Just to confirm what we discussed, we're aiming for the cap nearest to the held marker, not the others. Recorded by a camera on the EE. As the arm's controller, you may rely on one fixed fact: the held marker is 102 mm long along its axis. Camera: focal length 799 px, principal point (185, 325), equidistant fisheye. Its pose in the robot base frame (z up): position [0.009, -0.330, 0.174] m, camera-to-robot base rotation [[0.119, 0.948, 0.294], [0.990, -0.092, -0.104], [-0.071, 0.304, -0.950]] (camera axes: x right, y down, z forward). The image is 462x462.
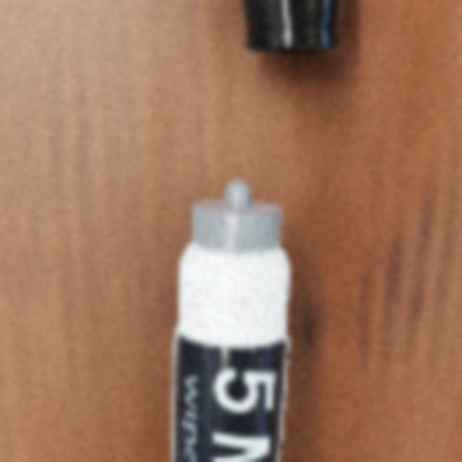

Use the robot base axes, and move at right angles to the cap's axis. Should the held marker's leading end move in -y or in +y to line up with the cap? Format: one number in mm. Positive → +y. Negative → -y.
9.4

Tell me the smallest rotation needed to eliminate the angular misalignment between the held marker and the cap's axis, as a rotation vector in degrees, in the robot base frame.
[0, 1, 4]

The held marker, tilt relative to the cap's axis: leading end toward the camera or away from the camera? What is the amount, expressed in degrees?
1.0 degrees away

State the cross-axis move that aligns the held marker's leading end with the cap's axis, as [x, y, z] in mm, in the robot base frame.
[0.6, 9.4, -14.6]

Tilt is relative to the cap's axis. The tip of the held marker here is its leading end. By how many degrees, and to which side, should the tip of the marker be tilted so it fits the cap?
4.0° to the left

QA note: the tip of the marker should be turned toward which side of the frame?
Left
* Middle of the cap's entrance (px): (293, 50)
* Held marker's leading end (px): (238, 180)
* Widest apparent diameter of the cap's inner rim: 85 px
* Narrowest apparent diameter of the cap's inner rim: 2 px
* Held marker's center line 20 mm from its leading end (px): (233, 311)
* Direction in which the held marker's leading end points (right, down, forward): [0.03, -0.95, -0.30]
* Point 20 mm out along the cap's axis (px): (296, 171)
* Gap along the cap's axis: 19.3 mm
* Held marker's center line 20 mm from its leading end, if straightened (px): (242, 310)
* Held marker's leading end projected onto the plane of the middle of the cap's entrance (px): (233, 48)
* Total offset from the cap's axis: 17.4 mm
